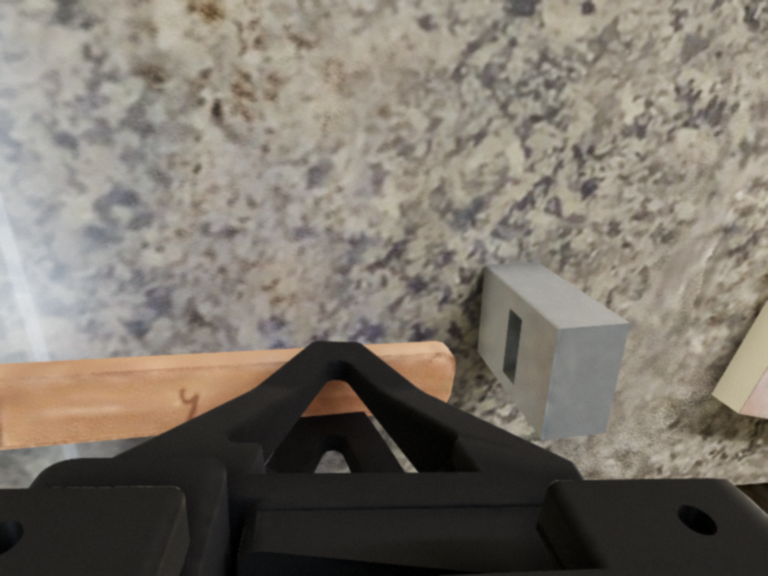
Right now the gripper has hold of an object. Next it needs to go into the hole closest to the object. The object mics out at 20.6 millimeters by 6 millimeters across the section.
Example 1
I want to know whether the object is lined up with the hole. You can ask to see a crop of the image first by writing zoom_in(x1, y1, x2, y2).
zoom_in(260, 210, 560, 510)
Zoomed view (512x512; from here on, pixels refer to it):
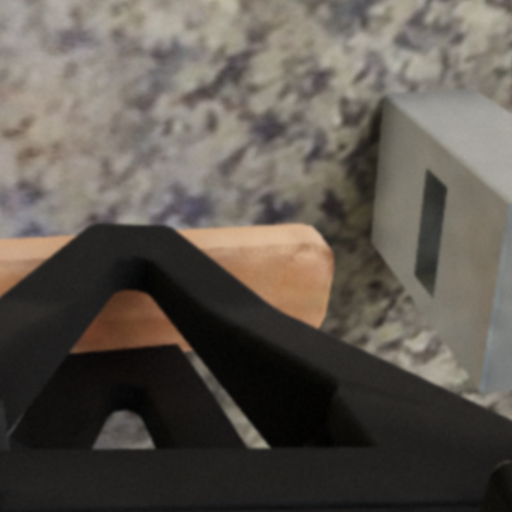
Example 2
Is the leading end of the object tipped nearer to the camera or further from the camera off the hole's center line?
further
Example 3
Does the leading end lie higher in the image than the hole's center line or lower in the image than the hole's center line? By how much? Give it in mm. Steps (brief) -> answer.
Leading end at (323, 280), hole at (429, 233)
Gap along the axis ≈ 22.5 mm
Pushed straight in, it lands at (442, 269)
Its miss has a component of 36.8 px toward the bottom of the picture
Scale that way ≈ 5.48 px/mm
Offset = 36.8 / 5.48 = 6.7 mm
=> lower, 6.7 mm
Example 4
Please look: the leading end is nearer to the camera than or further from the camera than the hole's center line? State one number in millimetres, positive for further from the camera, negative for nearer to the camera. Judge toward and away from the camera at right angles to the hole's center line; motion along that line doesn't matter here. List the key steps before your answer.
Leading end at (323, 280), hole at (429, 233)
Gap along the axis ≈ 22.5 mm
Pushed straight in, it lands at (442, 269)
Its miss has a component of 7.1 px nearer to the camera
Scale that way ≈ 2.3 px/mm
Offset = 7.1 / 2.3 = 3.1 mm
=> -3.1
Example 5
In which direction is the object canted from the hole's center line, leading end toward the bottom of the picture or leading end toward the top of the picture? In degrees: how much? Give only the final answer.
down, 1 deg
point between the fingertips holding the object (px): (127, 282)
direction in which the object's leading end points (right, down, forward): [0.96, -0.02, 0.26]
